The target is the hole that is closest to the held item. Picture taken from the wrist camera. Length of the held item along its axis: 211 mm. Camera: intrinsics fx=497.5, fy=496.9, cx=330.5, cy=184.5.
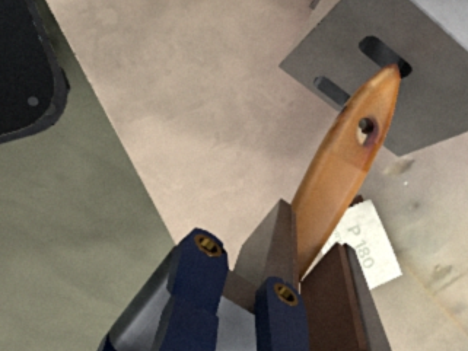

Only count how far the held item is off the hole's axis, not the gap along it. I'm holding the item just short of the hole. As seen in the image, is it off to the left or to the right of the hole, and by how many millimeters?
To the right, 5 mm
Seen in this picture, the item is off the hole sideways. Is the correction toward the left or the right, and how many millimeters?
Toward the left, 5 mm
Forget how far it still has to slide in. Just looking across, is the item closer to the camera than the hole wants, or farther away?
closer
